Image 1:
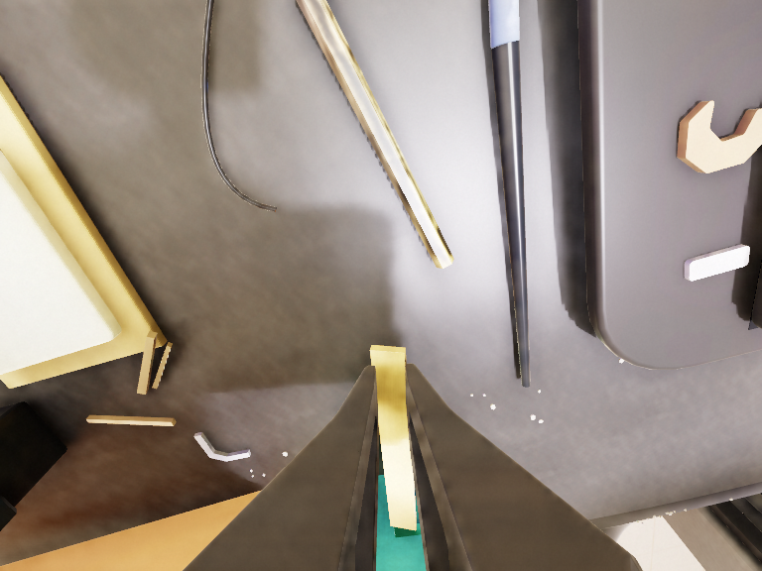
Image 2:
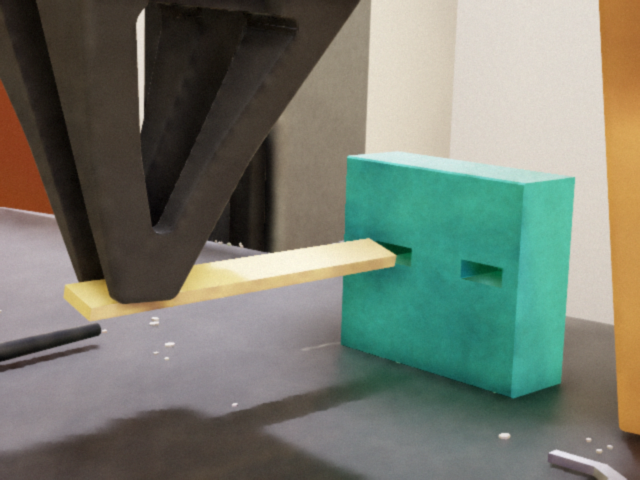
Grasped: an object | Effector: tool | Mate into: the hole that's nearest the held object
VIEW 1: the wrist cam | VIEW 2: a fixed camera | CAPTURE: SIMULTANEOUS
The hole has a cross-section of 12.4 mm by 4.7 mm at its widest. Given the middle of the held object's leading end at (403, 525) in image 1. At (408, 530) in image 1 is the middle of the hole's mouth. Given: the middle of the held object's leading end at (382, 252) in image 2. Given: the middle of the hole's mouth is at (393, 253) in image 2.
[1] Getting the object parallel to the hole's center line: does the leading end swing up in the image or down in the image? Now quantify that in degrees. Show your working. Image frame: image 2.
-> Leading end at (382, 252)
50 mm back along its center line: (223, 277)
If it were straight, that would be at (225, 278)
The difference has a component of 1.2 px up in the image
At about 4.56 px/mm, that's 1.2 / 4.56 = 0.3 mm
Its rear end leans asin(0.3 / 50) = 0° that way
Answer: 0 deg

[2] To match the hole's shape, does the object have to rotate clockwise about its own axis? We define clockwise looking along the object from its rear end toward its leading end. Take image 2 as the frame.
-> No

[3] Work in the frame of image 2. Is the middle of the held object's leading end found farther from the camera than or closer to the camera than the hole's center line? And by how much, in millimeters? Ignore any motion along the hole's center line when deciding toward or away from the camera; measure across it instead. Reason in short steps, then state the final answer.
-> Image 2: leading end at (382, 252), hole at (393, 253)
Image 1: leading end at (403, 525), hole at (408, 530)
Let g be the gap along the axis, d the offset away from image 2's camera, and s the offset downward in image 2
s ≈ -0.8 mm
In image 2 it looks 2.5 mm out along the axis: 0.69 g + 0.72 d = 2.5
In image 1 it looks -2.0 mm across the axis (right is positive): 0.95 d - 0.32 s = -2.0
Solving: g = 6.1 mm, d = -2.4 mm
Answer: 2.4 mm closer

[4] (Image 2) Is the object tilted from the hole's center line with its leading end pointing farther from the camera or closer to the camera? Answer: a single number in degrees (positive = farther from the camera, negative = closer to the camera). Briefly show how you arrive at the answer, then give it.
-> Leading end at (382, 252)
50 mm back along its center line: (223, 277)
If it were straight, that would be at (225, 278)
The difference has a component of 2.0 px farther from the camera
At about 2.83 px/mm, that's 2.0 / 2.83 = 0.7 mm
Its rear end leans asin(0.7 / 50) = 1° that way, so its leading end points closer to the camera
Answer: -1

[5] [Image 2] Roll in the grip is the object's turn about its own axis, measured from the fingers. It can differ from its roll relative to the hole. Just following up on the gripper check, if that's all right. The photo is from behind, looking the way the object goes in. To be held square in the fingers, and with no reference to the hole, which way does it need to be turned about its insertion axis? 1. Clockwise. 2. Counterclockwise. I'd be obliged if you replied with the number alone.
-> 2
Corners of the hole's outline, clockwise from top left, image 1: (394, 526), (422, 522), (424, 534), (395, 537)
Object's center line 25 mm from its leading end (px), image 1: (400, 484)
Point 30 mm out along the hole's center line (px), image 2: (306, 268)
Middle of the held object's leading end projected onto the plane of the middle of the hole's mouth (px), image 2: (399, 249)
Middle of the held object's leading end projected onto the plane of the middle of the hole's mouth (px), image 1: (404, 534)
